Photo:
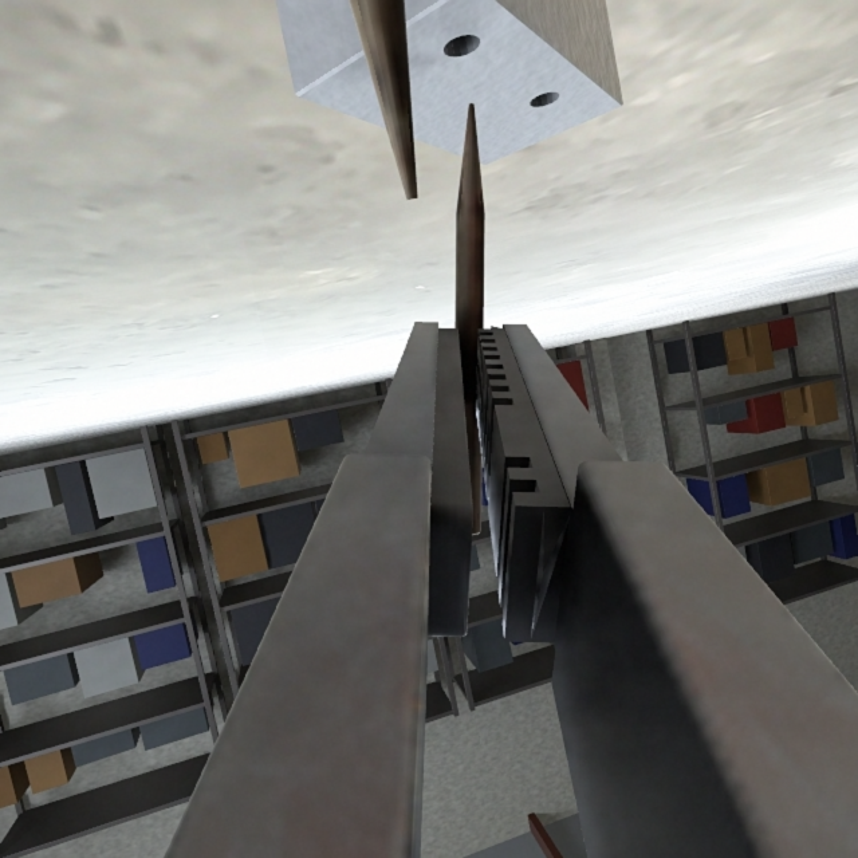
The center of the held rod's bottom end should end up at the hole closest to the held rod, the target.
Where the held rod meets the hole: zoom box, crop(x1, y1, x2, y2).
crop(300, 0, 690, 390)
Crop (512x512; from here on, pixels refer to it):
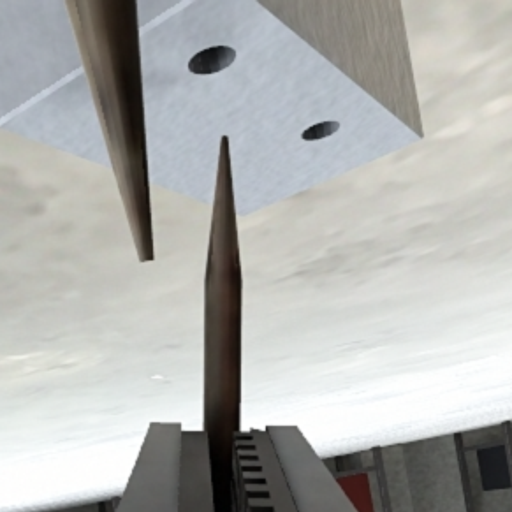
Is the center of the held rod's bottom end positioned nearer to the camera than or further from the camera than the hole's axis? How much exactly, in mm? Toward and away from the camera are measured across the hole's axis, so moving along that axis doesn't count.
further, 3.4 mm
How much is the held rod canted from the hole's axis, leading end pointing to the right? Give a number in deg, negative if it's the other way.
+11
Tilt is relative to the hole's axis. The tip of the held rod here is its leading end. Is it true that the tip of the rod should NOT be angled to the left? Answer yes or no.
no
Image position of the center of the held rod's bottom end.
[224, 137]
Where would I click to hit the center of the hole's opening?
[211, 60]
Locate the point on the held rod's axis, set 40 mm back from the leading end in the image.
[220, 488]
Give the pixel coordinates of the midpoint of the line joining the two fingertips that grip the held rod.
[221, 477]
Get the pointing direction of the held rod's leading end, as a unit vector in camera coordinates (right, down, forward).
[0.01, -1.00, -0.07]
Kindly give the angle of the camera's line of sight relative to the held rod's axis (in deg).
66°
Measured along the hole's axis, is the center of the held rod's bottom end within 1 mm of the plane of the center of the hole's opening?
no
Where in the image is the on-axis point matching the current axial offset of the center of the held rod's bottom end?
[223, 123]
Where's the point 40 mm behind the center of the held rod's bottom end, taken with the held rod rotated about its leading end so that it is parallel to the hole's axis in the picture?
[289, 482]
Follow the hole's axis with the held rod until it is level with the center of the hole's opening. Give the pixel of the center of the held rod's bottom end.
[213, 76]
